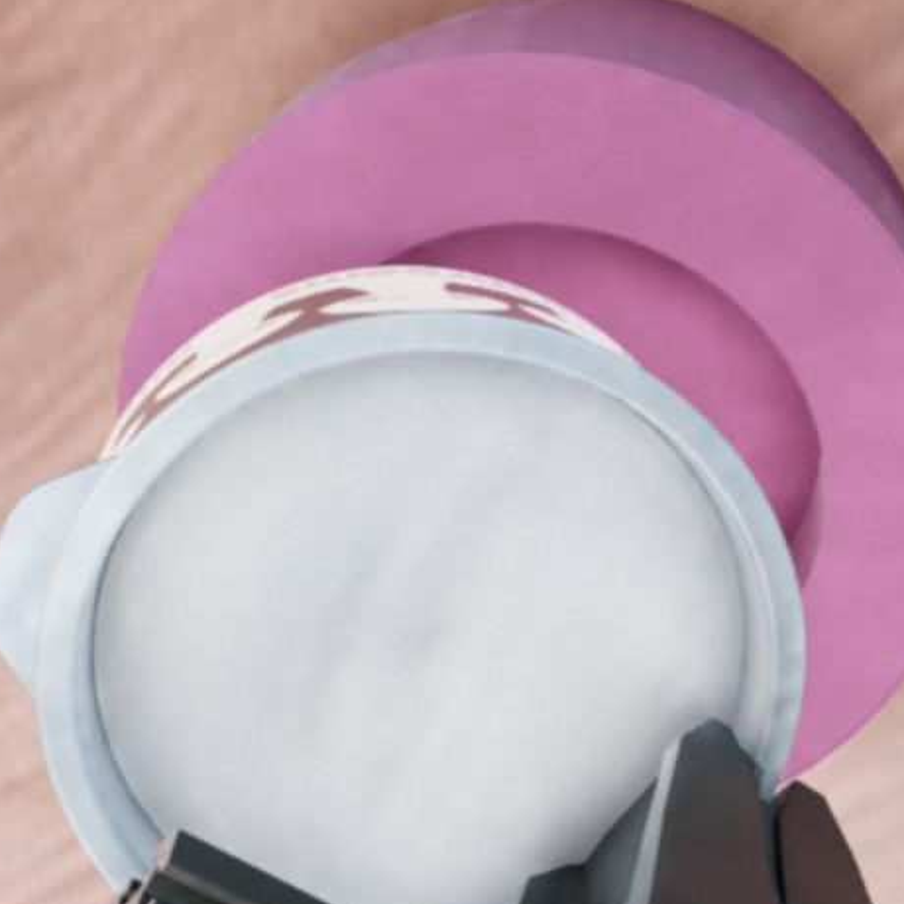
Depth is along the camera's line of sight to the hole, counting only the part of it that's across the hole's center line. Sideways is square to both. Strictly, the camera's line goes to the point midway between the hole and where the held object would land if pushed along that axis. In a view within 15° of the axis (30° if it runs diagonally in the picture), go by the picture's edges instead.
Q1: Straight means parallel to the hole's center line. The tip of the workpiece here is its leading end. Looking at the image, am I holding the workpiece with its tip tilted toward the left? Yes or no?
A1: Yes

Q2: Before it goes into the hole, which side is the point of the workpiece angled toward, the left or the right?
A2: It's angled toward the left.

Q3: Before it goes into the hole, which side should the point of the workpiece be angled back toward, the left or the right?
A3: It should be angled back toward the right.

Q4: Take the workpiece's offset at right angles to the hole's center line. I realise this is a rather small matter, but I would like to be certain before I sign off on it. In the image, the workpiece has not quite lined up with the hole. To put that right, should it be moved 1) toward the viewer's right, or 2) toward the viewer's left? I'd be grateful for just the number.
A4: 1

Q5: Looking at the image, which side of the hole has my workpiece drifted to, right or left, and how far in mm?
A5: Left, 11.3 mm

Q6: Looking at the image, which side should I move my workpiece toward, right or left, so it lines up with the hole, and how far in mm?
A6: Right, 11.3 mm

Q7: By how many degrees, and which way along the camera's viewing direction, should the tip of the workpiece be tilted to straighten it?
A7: 15° toward the camera

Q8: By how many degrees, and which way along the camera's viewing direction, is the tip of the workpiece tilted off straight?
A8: 15° away from the camera

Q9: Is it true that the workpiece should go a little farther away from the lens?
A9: Yes

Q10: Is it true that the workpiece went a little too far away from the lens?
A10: No

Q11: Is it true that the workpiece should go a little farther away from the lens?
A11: Yes
